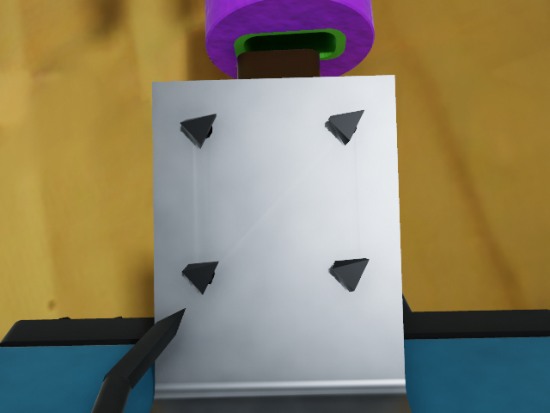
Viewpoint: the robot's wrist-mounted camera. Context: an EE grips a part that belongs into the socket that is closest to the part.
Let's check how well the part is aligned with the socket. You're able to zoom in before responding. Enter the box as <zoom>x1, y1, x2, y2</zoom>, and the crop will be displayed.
<zoom>160, 0, 400, 240</zoom>
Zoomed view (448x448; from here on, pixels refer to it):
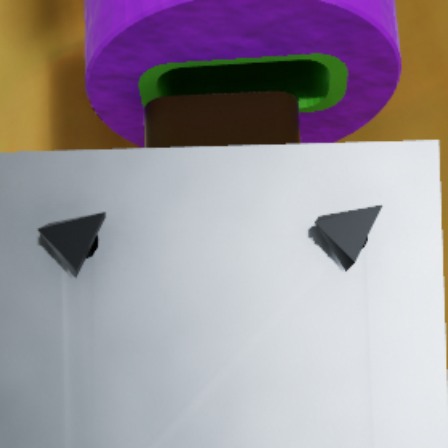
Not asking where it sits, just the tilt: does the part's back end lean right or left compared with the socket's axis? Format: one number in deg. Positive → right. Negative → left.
-1.1
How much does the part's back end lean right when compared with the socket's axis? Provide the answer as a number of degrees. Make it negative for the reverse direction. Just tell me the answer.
-1.1
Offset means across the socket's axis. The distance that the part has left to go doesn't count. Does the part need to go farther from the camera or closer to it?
Closer to the camera, by 1.1 mm.
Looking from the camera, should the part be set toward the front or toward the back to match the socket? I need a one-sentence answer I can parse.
It should be set toward the front.
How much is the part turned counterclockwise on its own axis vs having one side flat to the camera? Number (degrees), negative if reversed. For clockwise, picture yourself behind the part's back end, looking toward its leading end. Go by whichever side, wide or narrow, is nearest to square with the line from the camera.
1.5
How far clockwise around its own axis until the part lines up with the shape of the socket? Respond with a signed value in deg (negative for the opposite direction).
0.0
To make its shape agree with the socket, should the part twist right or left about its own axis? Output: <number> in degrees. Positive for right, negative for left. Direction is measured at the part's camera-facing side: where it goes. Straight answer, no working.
0.0
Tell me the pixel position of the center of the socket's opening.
(243, 88)
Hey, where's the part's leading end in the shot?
(221, 111)
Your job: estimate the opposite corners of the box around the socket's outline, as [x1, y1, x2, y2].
[156, 59, 329, 115]
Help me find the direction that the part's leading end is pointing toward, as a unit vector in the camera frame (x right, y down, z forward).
[-0.02, -0.95, 0.30]
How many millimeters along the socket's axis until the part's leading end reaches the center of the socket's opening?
3.2 mm
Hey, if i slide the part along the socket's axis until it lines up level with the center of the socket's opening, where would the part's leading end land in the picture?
(220, 93)
